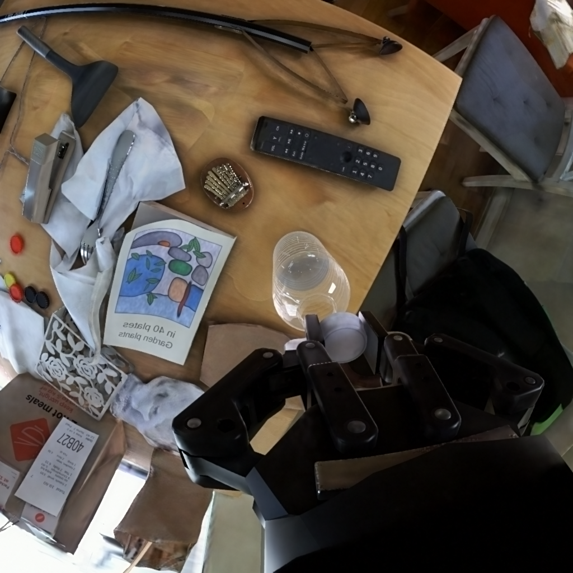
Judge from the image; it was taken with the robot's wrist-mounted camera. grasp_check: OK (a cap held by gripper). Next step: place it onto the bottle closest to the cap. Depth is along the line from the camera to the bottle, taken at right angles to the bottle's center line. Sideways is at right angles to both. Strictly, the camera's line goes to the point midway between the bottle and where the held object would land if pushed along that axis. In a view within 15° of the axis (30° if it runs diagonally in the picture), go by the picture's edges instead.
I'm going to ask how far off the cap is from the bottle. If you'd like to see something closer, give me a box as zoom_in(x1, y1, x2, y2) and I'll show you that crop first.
zoom_in(270, 260, 390, 380)
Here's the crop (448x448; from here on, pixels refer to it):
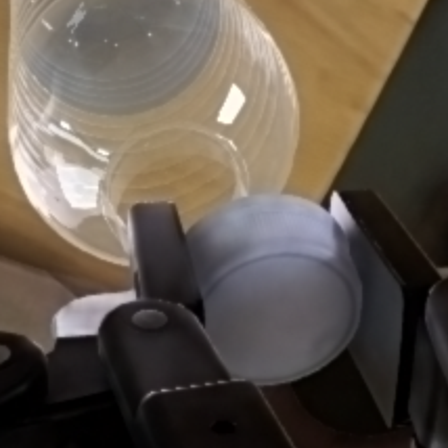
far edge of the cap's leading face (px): (283, 336)
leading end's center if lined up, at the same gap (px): (207, 288)
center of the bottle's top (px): (176, 195)
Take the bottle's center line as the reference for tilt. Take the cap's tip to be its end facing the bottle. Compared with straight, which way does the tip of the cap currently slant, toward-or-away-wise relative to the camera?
Toward the camera
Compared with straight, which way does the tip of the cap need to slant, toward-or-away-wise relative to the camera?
Away from the camera
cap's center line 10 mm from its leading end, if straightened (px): (273, 303)
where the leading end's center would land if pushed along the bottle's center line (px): (220, 181)
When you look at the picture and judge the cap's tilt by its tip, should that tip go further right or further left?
The tip should go further left.
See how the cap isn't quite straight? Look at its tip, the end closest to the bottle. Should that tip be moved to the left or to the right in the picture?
Left
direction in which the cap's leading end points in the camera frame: [-0.02, -0.46, 0.89]
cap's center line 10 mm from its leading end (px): (271, 311)
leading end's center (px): (259, 271)
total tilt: 9°
